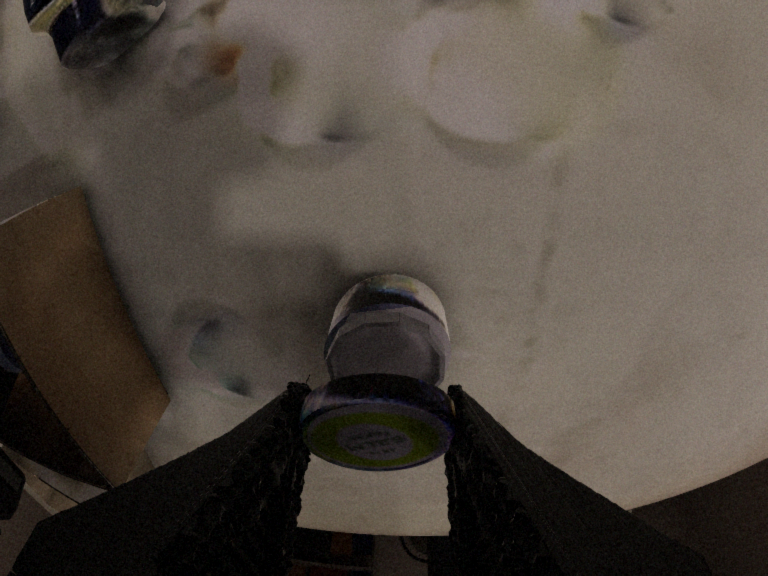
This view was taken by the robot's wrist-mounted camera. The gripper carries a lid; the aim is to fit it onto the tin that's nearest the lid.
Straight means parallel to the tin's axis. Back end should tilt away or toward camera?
toward
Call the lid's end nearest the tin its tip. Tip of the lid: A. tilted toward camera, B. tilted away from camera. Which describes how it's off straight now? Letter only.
A
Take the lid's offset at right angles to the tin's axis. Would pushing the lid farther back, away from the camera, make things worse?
Yes
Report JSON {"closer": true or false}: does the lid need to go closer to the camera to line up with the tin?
{"closer": true}
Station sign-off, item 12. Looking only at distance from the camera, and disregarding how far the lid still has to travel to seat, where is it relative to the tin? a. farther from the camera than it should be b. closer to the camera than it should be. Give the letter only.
a
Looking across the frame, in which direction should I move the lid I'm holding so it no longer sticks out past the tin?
To the right.
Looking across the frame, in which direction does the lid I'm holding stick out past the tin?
To the left.
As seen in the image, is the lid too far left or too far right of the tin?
Too far left
